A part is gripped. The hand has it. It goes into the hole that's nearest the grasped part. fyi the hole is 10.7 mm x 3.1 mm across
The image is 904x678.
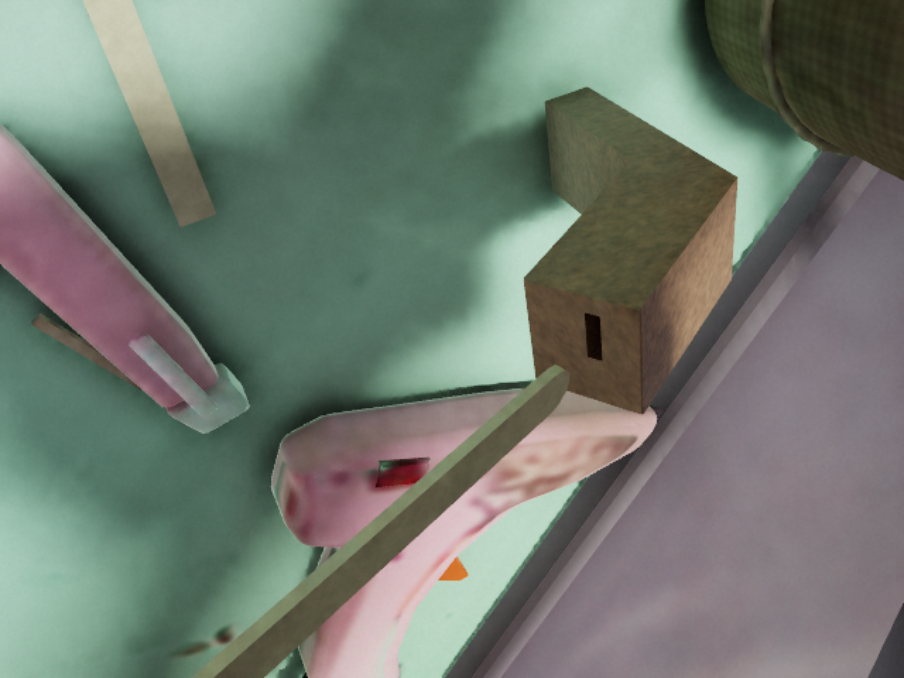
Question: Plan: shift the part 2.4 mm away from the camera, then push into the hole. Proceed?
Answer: Not yet. Tilt the part's back end 8° right, pivoting on its leading end. Turn it 10° counterclockwise, as seen from its back end. Then make that move, and push it straight in.

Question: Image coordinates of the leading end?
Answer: (564, 377)

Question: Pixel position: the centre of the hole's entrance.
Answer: (593, 337)

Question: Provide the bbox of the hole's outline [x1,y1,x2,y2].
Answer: [584, 312, 602, 361]

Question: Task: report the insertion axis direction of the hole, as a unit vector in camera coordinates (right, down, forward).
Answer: [0.55, -0.59, 0.59]

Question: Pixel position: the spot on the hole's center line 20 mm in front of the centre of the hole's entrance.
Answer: (540, 405)

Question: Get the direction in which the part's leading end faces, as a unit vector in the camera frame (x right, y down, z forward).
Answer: [0.65, -0.49, 0.58]

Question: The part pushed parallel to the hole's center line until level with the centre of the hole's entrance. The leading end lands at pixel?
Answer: (600, 331)
